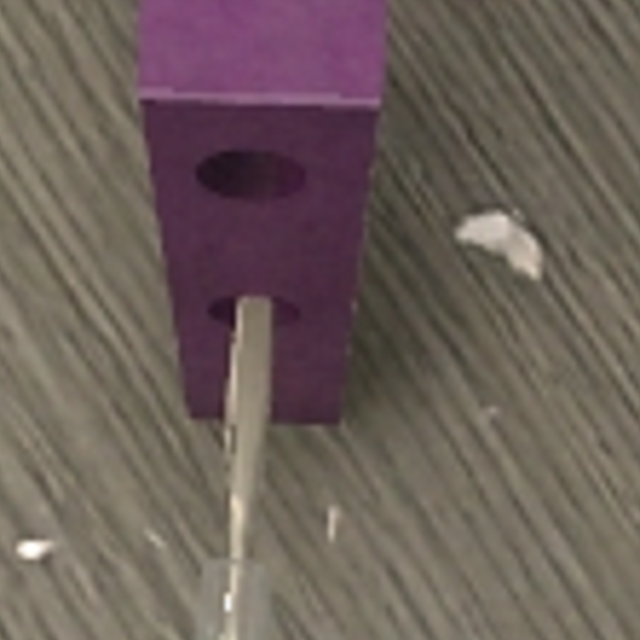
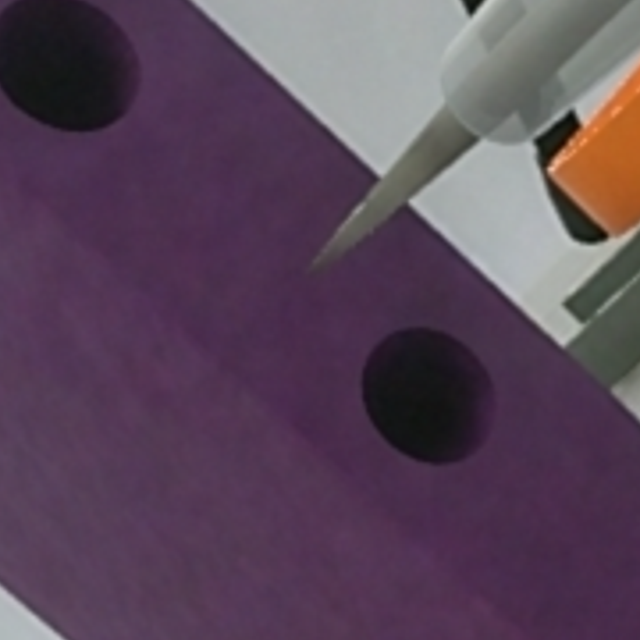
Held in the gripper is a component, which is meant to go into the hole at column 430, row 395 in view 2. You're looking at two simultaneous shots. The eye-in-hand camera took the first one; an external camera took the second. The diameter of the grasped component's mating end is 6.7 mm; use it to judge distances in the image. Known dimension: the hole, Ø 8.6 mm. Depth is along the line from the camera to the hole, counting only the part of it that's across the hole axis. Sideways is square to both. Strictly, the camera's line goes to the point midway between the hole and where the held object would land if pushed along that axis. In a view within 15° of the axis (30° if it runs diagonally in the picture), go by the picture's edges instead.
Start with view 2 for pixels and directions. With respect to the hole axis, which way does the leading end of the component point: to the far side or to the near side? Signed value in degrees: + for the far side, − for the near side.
1
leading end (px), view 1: (256, 299)
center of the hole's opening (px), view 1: (254, 312)
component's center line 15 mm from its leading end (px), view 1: (244, 472)
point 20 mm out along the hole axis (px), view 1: (245, 527)
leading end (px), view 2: (324, 258)
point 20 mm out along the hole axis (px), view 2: (582, 264)
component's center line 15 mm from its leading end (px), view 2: (429, 154)
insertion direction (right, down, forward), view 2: [-0.53, 0.29, 0.80]
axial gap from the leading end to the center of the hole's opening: 2.7 mm
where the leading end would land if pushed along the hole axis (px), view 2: (307, 276)
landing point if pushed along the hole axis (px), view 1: (257, 269)
